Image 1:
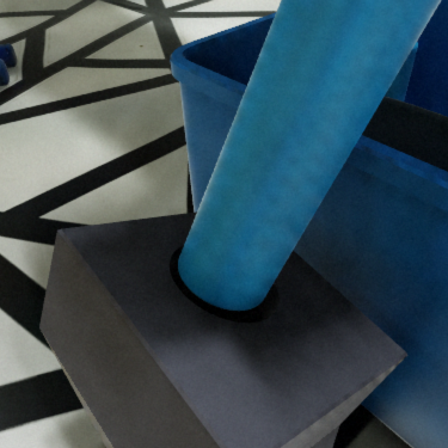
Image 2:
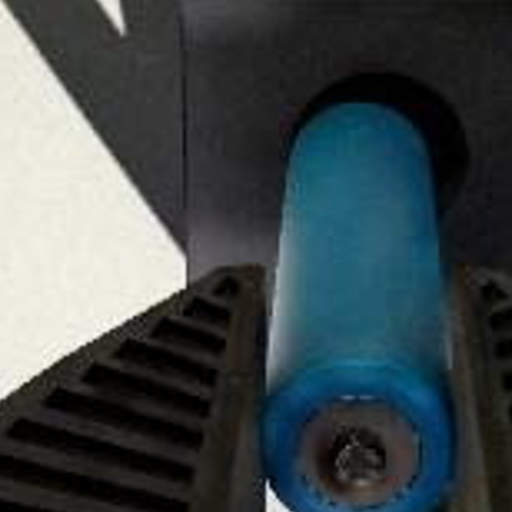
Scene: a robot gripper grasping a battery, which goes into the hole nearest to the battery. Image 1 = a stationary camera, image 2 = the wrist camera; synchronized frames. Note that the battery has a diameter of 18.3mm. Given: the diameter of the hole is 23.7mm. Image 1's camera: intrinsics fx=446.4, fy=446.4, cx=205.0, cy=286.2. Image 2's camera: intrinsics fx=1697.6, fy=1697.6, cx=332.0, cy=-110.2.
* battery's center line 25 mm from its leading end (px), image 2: (359, 251)
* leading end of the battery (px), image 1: (221, 278)
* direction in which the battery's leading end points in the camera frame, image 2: [0.02, -0.24, 0.97]
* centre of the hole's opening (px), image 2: (377, 158)
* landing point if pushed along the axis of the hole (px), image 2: (359, 162)
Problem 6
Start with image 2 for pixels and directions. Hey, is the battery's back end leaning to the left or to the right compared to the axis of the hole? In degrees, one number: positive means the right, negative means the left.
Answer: -1.0
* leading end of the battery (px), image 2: (359, 166)
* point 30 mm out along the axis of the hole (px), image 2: (385, 260)
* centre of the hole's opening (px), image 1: (225, 279)
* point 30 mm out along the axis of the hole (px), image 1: (294, 143)
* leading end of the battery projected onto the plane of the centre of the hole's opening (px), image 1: (218, 283)
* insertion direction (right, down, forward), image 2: [0.00, -0.23, 0.97]
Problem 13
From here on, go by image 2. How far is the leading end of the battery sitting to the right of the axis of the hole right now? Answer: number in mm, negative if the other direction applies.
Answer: -2.5
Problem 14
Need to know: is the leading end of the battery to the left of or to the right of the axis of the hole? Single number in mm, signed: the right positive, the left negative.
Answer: -2.5
